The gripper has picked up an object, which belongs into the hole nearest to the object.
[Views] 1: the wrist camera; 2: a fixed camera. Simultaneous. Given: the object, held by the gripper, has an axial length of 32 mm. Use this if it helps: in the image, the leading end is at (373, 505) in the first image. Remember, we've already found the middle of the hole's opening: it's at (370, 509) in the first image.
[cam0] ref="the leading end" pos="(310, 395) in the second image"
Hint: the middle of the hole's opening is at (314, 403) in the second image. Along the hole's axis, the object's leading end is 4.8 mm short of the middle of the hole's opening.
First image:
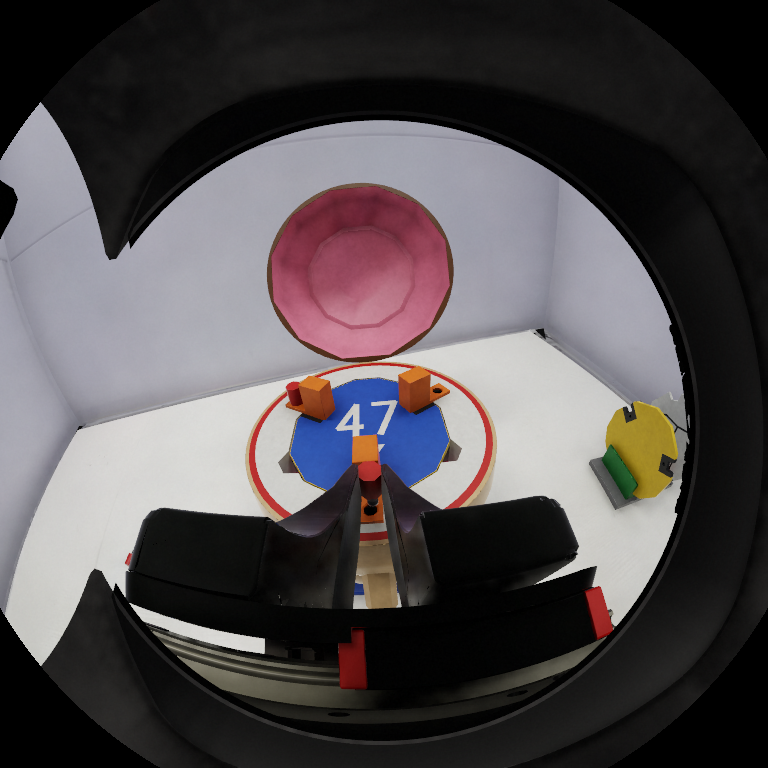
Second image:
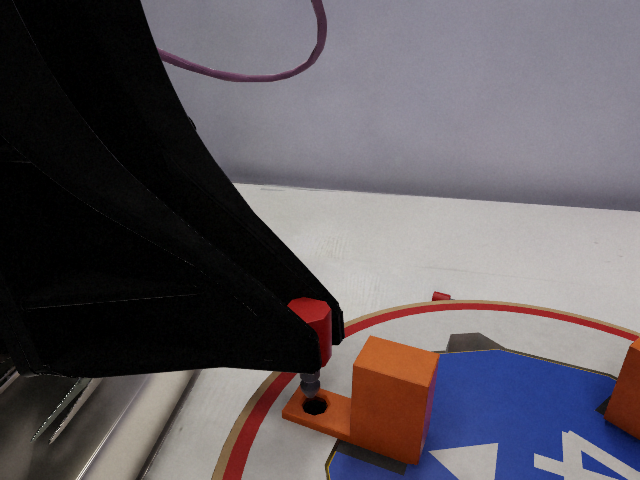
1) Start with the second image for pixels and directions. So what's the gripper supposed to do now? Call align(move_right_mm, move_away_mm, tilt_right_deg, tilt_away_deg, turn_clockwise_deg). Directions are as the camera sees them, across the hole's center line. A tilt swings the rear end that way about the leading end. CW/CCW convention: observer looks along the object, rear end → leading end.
align(1.3, 1.8, 1, 1, 0)
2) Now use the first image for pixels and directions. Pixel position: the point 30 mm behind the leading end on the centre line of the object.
(369, 472)
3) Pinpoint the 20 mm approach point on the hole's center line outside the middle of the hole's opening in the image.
(366, 489)
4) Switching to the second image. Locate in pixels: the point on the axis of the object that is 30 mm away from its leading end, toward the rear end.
(307, 313)
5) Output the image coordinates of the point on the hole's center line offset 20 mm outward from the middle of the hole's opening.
(314, 351)
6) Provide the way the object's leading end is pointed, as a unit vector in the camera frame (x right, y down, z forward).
[0.02, 0.90, 0.44]
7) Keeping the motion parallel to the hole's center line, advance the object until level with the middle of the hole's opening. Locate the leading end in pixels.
(310, 407)
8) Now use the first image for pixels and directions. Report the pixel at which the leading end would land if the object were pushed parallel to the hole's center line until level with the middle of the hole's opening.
(374, 509)
